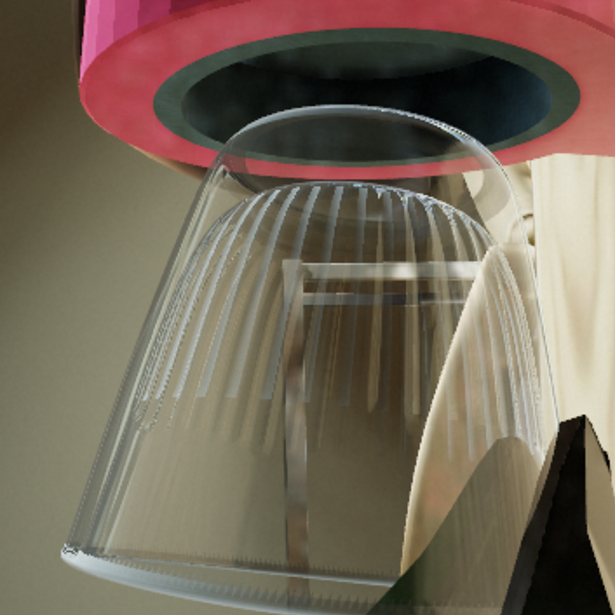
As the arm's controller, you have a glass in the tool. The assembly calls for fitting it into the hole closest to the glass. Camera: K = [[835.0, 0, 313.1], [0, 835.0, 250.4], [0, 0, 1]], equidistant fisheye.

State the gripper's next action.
Swing the glass's back end 5.9° to the right and 10.8° away from the viewer, pivoting on its leading end. Shift the glass 1 mm to the right and 13 mm toward the viewer. Then slide it straight in.
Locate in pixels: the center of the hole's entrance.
(367, 114)
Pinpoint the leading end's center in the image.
(363, 173)
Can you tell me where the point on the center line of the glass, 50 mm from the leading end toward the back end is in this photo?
(338, 433)
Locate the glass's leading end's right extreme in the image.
(506, 184)
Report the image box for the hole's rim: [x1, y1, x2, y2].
[181, 41, 552, 161]
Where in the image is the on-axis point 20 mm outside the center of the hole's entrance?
(369, 223)
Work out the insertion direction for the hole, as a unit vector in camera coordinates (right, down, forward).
[-0.01, -0.99, 0.15]
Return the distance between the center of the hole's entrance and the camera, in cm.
15.1 cm
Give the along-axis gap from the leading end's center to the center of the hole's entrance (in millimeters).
8 mm
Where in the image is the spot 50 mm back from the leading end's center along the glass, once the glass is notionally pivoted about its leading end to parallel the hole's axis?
(367, 435)
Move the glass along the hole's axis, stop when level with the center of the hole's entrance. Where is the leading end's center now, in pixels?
(363, 135)
